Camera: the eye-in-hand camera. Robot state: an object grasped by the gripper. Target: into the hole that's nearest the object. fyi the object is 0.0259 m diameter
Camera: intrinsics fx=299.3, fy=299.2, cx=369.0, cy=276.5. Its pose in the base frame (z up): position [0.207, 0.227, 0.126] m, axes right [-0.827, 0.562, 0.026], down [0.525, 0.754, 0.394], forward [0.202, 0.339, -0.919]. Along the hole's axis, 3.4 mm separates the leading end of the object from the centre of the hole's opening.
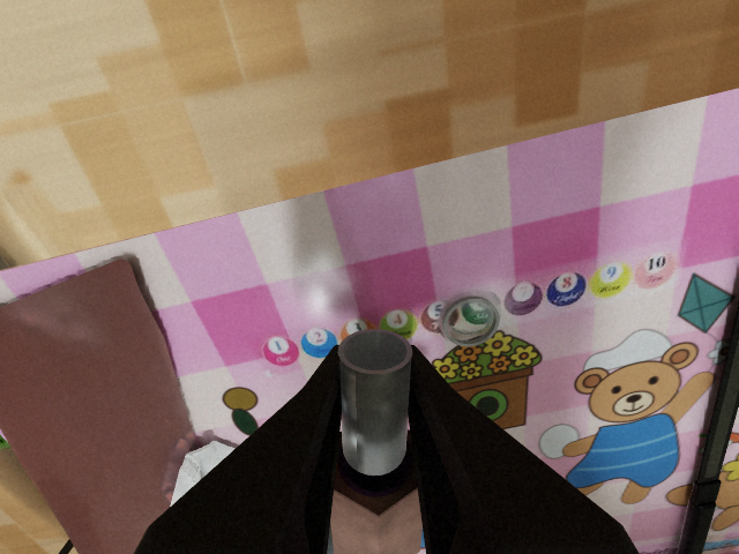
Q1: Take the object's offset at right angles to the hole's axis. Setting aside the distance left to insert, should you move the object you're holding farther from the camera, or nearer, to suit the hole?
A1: Nearer

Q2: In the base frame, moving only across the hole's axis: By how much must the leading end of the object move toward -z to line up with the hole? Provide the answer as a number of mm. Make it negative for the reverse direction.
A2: -3

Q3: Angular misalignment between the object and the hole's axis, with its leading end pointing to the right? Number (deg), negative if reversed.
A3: -1

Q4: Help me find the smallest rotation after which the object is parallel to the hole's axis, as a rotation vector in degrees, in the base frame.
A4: [-1, 0, 1]

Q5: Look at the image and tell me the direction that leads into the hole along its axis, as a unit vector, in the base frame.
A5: [0.55, 0.83, 0.00]

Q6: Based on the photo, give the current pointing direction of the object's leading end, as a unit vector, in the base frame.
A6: [0.56, 0.83, 0.02]

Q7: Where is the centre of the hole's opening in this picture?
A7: x=375, y=457

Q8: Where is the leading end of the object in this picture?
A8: x=374, y=444

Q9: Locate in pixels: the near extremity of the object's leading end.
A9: x=374, y=475

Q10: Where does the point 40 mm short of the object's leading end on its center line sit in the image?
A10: x=375, y=365

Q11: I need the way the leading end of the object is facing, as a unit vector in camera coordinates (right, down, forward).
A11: [0.00, 0.92, 0.38]

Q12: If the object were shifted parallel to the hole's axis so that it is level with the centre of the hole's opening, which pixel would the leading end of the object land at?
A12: x=374, y=450
